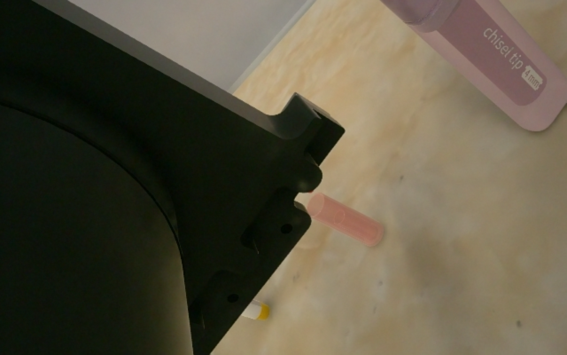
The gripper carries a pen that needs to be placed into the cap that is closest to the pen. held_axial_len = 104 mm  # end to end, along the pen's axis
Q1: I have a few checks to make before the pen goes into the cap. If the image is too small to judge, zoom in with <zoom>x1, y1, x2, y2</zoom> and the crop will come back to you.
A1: <zoom>270, 140, 370, 240</zoom>
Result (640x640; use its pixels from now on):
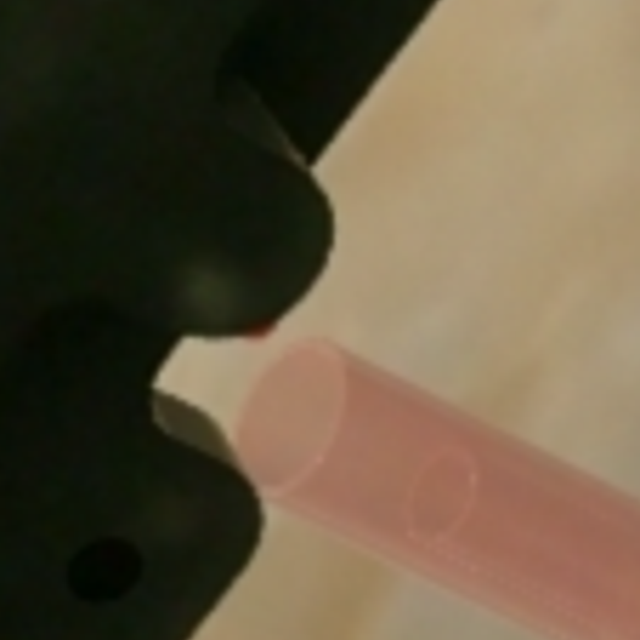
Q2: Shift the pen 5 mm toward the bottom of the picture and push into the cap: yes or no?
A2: Yes. It's already straight, so go ahead.
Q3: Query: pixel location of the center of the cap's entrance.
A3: (287, 416)
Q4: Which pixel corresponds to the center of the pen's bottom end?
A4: (273, 329)
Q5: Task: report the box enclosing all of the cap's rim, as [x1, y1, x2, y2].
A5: [237, 347, 338, 487]
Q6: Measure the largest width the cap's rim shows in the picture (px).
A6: 149
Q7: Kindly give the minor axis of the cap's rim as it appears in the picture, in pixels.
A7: 84
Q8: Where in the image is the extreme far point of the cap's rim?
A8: (250, 397)
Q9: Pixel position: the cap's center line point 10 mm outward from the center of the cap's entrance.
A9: (183, 365)
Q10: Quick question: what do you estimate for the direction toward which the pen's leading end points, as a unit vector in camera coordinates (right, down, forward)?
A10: [0.78, 0.39, 0.49]
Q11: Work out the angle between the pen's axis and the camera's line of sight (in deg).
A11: 56
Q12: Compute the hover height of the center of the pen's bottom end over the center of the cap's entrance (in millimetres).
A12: 6
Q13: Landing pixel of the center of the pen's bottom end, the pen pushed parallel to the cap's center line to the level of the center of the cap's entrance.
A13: (330, 358)
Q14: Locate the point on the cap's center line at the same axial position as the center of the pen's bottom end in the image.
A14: (230, 388)
